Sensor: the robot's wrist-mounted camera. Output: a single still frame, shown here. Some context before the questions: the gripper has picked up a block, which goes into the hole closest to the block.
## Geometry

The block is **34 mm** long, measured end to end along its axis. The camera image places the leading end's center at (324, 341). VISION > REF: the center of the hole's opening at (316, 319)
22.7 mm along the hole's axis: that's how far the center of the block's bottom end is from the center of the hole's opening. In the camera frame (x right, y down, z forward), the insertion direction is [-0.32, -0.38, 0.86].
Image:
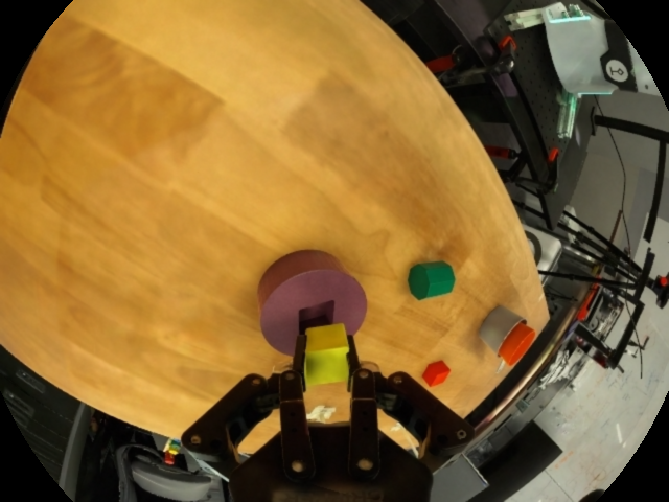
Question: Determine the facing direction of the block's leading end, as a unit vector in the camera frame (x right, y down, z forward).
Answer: [-0.06, -0.16, 0.99]

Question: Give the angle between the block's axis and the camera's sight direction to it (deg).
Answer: 30°

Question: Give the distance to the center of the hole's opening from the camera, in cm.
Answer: 20.8 cm

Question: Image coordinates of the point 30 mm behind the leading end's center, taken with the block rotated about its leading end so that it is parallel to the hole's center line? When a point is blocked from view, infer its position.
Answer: (337, 370)

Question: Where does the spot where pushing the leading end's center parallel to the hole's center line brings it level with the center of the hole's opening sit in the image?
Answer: (316, 323)

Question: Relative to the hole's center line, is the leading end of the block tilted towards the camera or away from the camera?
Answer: away

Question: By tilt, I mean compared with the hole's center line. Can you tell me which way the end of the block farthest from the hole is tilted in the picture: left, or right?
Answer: Left

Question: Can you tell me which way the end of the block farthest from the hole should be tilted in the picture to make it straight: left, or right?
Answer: Right

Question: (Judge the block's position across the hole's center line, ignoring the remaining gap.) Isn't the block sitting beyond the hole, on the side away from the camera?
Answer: Yes
